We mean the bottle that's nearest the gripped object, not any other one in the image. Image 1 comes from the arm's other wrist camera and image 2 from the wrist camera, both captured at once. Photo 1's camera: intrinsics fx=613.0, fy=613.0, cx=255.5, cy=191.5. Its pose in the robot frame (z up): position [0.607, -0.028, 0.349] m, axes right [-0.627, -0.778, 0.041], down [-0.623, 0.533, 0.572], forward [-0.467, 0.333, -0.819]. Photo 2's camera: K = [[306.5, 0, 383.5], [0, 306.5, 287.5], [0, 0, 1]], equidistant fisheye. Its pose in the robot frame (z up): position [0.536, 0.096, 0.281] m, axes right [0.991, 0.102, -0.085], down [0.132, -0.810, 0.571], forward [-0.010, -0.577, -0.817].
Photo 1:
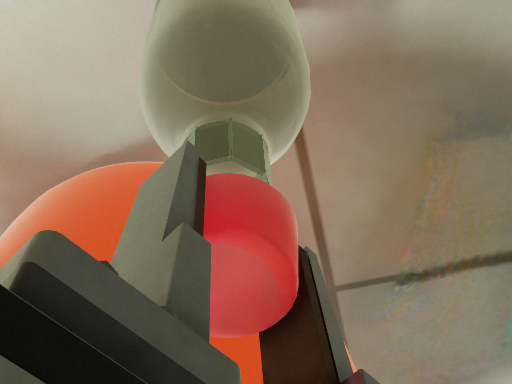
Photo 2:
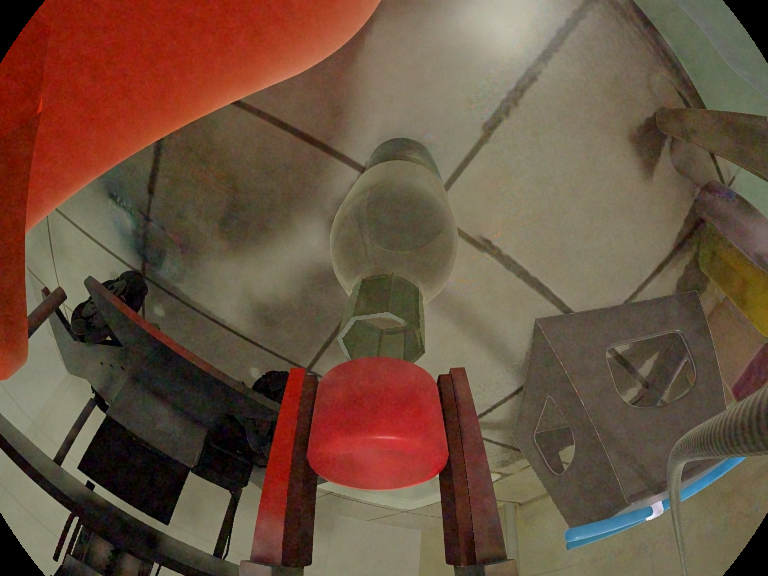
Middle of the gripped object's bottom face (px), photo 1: (231, 225)
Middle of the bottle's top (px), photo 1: (224, 198)
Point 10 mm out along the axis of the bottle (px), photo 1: (224, 221)
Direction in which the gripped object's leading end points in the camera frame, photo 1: [0.05, -0.53, 0.85]
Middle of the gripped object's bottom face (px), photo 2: (377, 392)
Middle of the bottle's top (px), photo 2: (381, 345)
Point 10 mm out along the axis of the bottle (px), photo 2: (377, 372)
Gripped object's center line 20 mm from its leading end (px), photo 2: (377, 460)
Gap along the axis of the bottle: 15 mm
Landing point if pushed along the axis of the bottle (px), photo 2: (382, 352)
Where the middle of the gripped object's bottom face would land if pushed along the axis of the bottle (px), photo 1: (231, 190)
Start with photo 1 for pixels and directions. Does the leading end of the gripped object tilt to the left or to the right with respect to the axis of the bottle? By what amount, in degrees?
Right, 5°
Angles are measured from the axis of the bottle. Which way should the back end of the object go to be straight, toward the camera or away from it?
Away from the camera, by 3°.
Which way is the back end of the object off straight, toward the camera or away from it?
Toward the camera, by 3°.
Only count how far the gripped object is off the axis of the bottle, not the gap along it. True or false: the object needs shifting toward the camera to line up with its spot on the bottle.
False
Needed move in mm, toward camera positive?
-2 mm
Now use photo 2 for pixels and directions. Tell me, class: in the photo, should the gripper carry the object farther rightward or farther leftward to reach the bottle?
It should carry it farther leftward.
